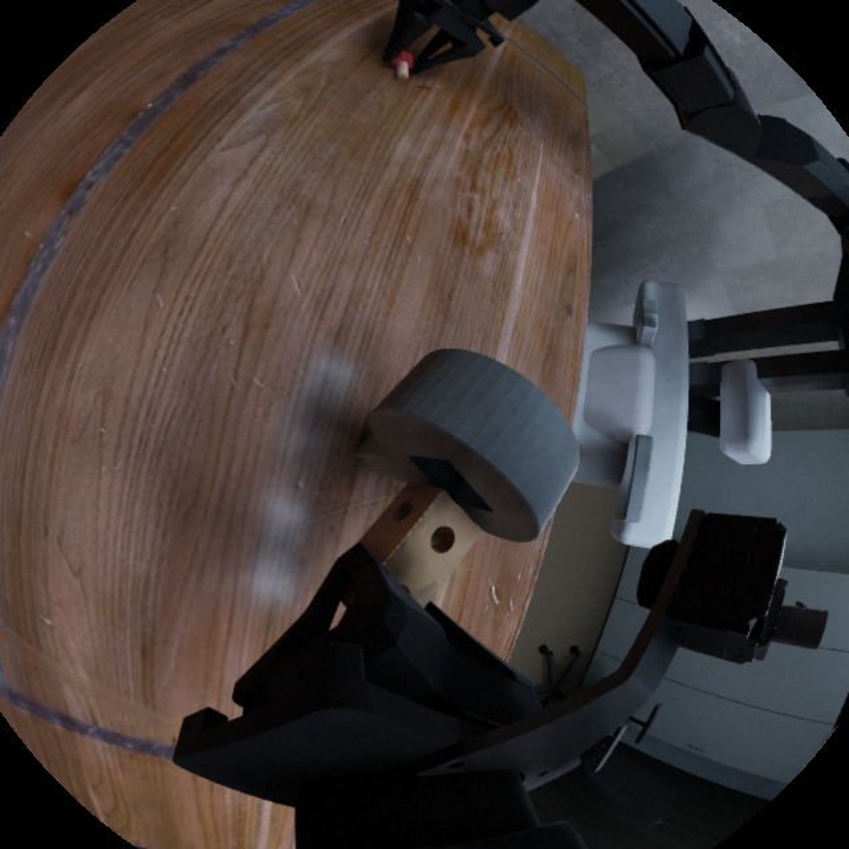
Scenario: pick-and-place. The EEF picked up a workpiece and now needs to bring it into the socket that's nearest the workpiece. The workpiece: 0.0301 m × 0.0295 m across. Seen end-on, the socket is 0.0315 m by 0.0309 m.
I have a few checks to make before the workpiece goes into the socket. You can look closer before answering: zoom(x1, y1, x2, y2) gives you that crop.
zoom(360, 420, 560, 620)
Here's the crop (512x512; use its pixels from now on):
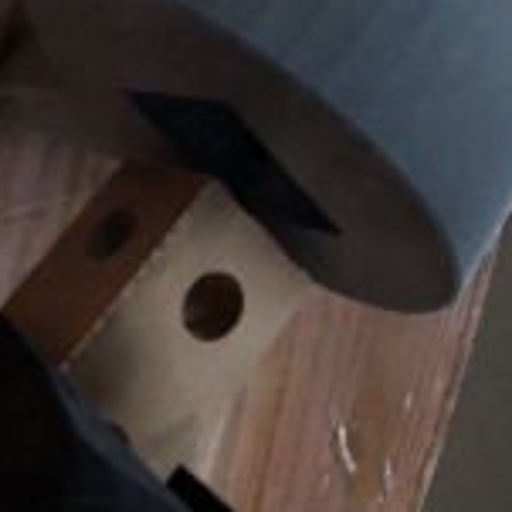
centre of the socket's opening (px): [227, 160]
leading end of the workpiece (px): [218, 218]
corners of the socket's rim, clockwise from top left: [117, 87], [225, 101], [346, 238], [228, 204]
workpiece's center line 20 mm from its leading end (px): [149, 306]
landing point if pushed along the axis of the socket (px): [228, 204]
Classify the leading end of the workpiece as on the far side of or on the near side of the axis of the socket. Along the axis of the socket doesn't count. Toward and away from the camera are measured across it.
far side
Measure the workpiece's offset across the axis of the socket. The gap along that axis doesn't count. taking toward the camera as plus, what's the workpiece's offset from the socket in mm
-22 mm
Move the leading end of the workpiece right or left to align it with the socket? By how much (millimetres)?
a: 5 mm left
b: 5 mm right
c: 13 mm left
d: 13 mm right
a
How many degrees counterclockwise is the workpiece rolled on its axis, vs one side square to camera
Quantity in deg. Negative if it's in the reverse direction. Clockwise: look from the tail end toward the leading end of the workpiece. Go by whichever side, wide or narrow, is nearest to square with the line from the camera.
-33
